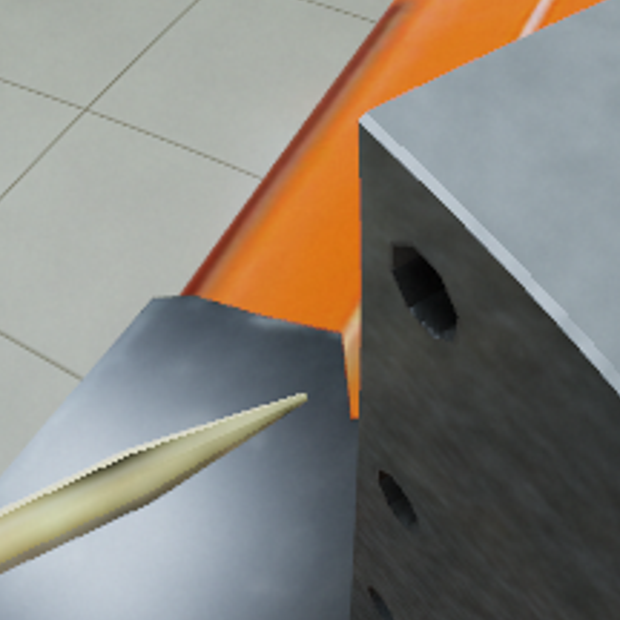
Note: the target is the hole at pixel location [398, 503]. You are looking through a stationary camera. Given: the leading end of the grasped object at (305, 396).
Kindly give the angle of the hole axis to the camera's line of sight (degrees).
74.3°

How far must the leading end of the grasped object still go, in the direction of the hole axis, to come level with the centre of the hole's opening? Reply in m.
0.001 m

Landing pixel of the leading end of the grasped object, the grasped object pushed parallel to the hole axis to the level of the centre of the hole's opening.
(316, 390)

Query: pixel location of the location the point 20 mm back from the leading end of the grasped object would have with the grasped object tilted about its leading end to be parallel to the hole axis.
(103, 513)

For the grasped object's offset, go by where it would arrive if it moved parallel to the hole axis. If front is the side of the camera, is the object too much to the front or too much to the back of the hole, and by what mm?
Too much to the back, 5 mm.

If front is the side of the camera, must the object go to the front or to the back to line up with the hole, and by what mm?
To the front, 5 mm.

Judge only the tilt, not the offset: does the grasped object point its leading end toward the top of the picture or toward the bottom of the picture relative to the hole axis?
Down
